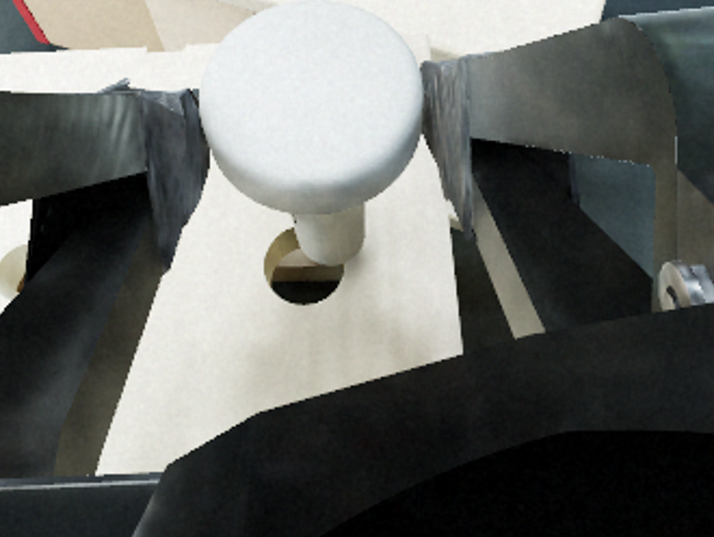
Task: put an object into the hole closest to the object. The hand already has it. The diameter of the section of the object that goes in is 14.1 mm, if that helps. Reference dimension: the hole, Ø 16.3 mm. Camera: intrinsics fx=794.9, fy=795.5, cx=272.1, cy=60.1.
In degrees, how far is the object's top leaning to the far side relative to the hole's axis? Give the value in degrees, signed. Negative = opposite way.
1.0
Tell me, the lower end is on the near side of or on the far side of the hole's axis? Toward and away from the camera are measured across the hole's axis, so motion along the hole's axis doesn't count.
Far side
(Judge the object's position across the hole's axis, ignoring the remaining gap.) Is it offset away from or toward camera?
Away
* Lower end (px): [331, 234]
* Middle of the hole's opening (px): [304, 264]
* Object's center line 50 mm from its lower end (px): [311, 102]
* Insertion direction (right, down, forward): [0.12, 0.57, 0.82]
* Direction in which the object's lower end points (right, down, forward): [0.12, 0.58, 0.81]
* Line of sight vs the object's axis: 23.5 deg
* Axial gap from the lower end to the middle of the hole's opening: 1 mm
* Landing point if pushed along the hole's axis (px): [331, 235]
